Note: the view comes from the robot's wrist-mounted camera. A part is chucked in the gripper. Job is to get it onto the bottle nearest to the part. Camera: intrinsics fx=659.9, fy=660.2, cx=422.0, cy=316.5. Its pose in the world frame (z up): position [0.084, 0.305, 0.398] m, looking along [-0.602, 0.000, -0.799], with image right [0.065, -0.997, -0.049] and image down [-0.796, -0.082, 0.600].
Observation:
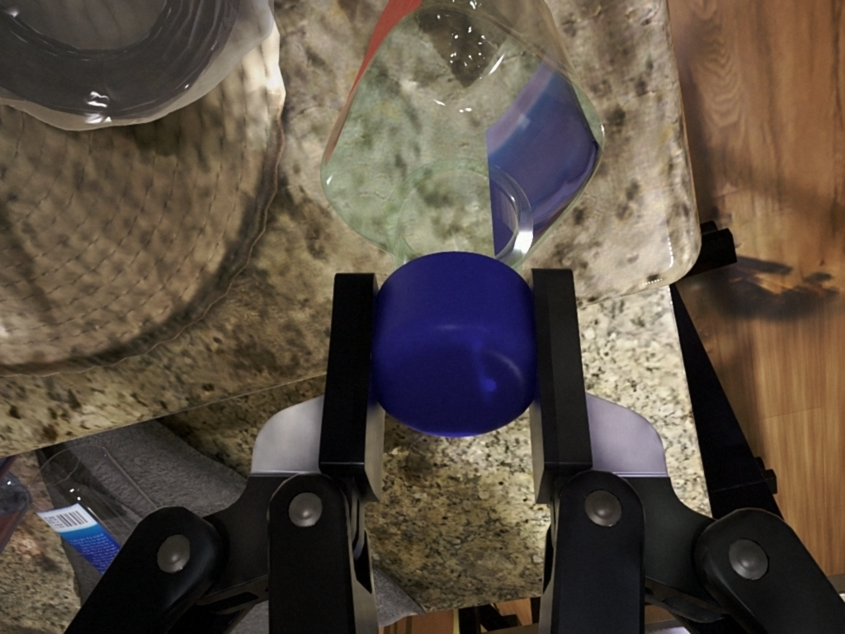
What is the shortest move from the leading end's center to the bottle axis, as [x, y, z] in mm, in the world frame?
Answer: [7.3, 0.3, 0.0]
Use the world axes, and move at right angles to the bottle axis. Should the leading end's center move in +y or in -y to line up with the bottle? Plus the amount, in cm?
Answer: +y, 0.03 cm
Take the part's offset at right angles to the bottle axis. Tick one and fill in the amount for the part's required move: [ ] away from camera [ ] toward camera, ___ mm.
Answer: Toward camera, 7.3 mm
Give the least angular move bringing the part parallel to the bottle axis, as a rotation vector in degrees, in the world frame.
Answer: [-1, 6, 0]
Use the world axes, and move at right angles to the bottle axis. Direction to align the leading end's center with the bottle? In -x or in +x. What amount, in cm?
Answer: +x, 0.73 cm
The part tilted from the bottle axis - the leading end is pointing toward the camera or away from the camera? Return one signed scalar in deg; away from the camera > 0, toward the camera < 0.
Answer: -6.0
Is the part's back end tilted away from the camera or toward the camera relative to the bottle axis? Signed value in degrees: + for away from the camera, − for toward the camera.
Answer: 6.0
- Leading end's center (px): (454, 314)
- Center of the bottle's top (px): (457, 264)
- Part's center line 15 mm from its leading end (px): (454, 371)
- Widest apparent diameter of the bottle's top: 130 px
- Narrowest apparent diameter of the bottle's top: 111 px
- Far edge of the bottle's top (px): (456, 317)
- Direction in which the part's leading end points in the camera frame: [0.04, -0.68, 0.73]
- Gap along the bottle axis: 0.64 cm
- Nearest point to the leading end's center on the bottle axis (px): (456, 283)
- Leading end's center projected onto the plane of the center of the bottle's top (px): (455, 295)
